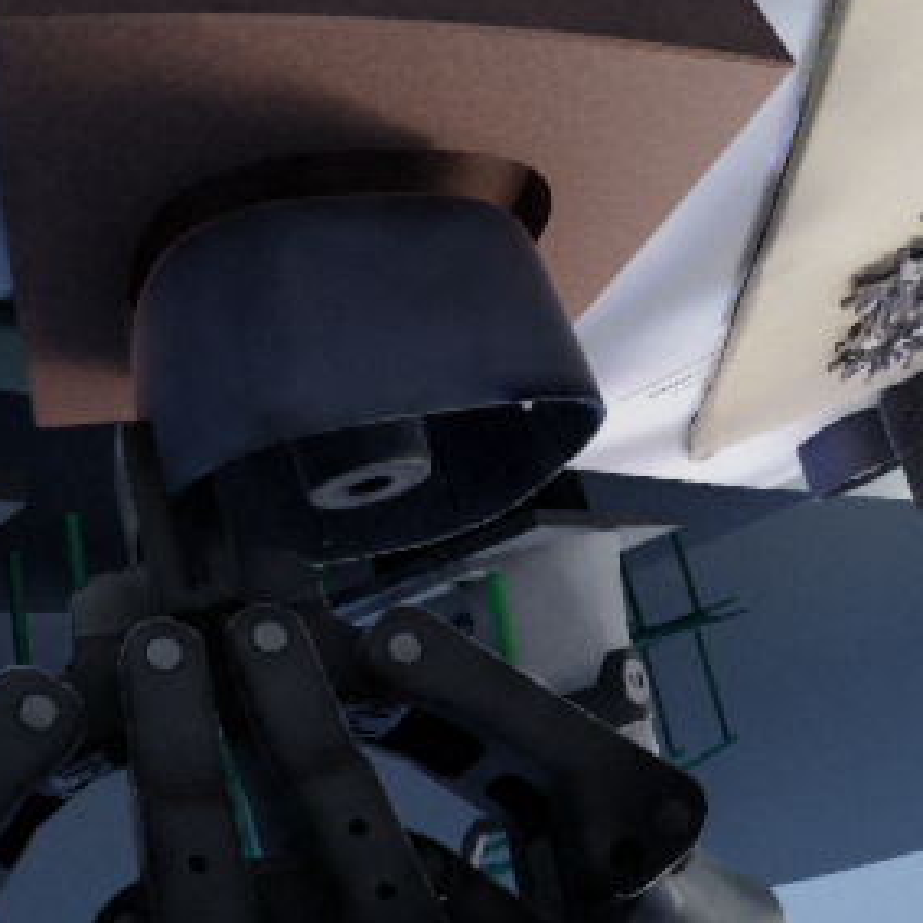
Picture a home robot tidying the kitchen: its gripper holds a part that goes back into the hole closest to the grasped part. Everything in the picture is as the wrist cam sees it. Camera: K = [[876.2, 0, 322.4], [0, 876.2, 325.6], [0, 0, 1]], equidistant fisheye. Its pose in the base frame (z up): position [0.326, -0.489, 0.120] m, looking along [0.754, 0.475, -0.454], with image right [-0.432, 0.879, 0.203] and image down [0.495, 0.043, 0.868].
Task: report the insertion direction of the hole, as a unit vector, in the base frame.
[0.00, 0.00, -1.00]
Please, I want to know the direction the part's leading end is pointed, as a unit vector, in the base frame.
[0.03, -0.01, -1.00]
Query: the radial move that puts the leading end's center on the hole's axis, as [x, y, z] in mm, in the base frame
[-2.0, 3.2, 0.0]
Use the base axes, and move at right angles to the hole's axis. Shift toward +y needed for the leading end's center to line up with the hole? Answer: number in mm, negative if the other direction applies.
3.2
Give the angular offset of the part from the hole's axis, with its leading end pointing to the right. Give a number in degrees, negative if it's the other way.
-1.5
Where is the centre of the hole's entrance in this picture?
[335, 284]
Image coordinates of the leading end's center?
[321, 305]
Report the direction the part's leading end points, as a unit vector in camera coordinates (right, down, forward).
[-0.22, -0.85, 0.47]
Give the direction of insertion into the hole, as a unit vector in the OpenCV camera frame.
[-0.20, -0.87, 0.45]
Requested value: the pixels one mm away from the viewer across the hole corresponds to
2.4
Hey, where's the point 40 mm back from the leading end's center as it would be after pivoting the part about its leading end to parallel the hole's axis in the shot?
[365, 488]
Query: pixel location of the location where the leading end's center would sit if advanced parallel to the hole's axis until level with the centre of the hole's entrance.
[317, 288]
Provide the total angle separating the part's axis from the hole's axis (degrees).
1.9°
